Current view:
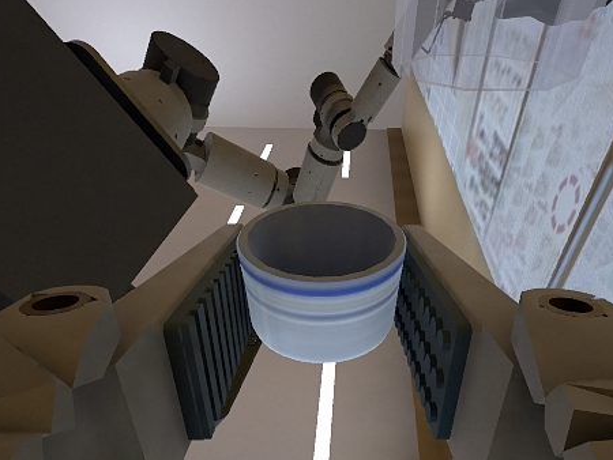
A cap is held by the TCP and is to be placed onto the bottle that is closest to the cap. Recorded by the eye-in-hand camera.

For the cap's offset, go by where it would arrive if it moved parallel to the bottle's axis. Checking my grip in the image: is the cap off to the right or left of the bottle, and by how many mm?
Left, 24.8 mm

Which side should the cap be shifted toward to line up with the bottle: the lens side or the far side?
the far side

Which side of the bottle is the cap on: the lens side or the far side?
the lens side

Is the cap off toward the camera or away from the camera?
toward the camera
